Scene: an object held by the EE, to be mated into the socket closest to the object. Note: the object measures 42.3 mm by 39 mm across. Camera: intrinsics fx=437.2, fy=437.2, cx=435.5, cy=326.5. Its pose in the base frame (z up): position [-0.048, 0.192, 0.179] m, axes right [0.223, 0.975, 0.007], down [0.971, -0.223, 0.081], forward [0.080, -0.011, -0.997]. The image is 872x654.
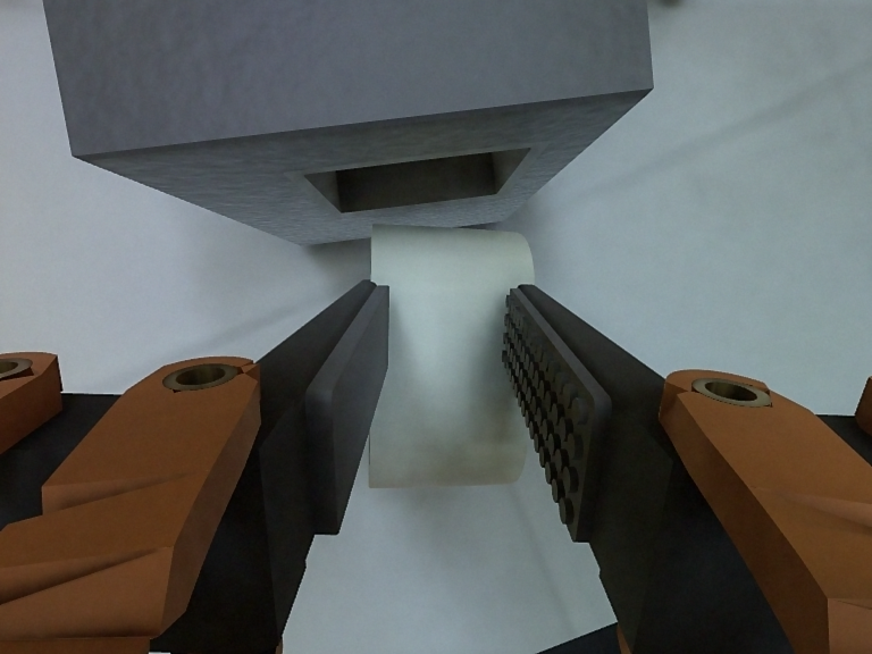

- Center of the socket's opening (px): (418, 186)
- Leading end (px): (444, 228)
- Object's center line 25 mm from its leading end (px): (442, 314)
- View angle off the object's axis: 82 deg
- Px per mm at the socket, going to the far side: 1.0
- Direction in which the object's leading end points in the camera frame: [0.03, -1.00, -0.09]
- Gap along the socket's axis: 6.8 mm
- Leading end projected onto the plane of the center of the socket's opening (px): (441, 204)
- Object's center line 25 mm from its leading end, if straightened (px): (455, 313)
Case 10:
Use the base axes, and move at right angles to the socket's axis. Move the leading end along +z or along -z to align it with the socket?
+z
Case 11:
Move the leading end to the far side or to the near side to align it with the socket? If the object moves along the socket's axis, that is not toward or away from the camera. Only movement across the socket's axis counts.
Near side
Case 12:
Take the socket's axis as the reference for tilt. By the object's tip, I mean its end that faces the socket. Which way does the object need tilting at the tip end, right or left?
Left
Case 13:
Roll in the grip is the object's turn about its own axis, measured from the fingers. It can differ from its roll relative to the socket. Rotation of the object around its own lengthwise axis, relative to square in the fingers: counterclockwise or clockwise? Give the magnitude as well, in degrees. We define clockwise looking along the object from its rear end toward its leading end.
9 deg clockwise
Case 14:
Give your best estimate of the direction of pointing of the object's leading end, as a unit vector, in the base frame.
[-0.97, 0.25, 0.01]
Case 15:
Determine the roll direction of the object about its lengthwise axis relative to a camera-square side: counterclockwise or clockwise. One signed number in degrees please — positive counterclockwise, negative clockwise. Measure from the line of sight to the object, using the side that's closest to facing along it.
-10
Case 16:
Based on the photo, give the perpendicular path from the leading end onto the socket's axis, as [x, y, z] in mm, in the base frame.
[-0.6, -5.9, 24.7]
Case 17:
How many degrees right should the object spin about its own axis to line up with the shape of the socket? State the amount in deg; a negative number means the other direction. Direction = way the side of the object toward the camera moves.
-7
